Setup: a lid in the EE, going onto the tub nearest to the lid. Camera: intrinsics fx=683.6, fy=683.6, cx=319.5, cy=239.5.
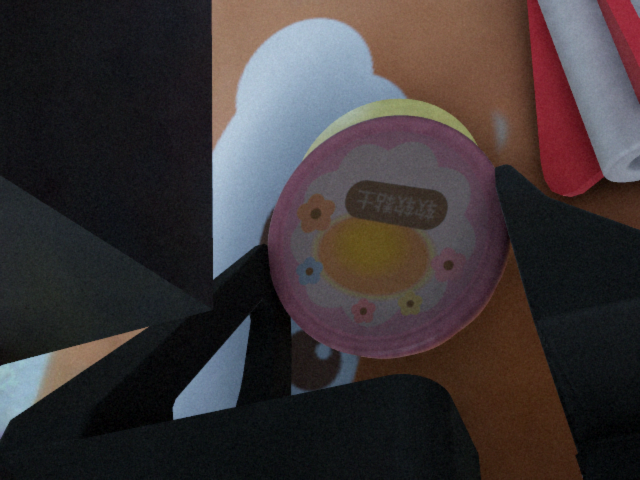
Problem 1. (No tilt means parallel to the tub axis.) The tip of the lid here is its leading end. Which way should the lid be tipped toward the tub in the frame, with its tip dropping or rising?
rising

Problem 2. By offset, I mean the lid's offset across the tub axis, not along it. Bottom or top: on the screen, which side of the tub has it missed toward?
bottom

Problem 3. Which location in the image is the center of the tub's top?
(383,192)

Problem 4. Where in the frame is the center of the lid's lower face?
(389,239)

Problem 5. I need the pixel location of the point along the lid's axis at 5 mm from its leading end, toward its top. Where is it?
(382,233)

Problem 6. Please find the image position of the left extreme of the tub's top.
(290,205)

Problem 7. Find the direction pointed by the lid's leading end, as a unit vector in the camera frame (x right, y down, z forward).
[0.41, 0.30, 0.86]

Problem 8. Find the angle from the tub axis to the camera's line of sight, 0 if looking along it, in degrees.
26°

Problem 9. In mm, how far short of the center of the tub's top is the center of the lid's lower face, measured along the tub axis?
6.4 mm

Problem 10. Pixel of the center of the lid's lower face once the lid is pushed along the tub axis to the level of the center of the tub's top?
(397,246)

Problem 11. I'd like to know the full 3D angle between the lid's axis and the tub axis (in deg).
4°
